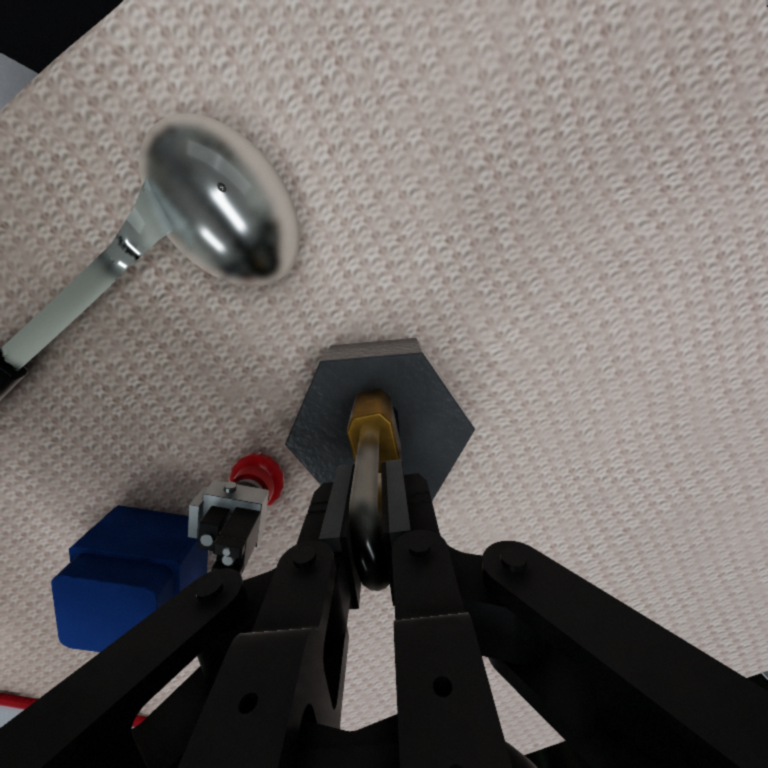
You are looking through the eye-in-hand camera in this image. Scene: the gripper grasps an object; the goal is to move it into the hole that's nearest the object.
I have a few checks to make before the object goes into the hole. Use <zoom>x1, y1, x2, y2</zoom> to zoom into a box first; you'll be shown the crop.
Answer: <zoom>200, 320, 520, 640</zoom>
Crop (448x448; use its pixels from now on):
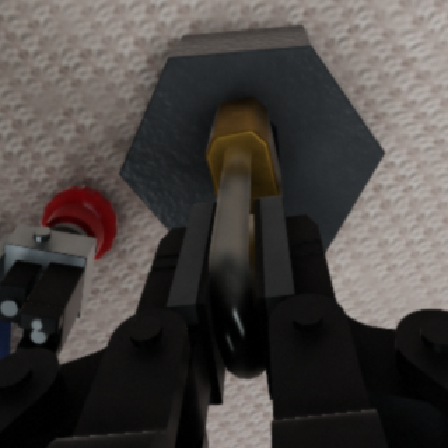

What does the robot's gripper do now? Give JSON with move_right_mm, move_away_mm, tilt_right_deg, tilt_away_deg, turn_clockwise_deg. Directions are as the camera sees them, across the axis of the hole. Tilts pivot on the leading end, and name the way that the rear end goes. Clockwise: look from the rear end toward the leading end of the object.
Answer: {"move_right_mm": 1.3, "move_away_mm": 8.4, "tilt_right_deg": 0, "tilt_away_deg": 1, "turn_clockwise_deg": 7}

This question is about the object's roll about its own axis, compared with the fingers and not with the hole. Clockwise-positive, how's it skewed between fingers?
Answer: -5°

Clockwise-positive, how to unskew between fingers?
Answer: +5°

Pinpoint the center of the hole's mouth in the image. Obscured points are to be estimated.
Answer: [250, 164]

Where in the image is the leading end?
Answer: [248, 145]

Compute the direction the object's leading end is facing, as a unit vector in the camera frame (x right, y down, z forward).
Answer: [0.00, -0.29, 0.96]

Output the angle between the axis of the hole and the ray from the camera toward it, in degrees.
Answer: 27

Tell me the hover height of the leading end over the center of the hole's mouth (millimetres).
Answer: 2

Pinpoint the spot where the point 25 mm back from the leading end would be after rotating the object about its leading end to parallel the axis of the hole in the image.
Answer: [246, 180]

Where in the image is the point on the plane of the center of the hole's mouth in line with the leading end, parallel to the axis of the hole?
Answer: [248, 142]
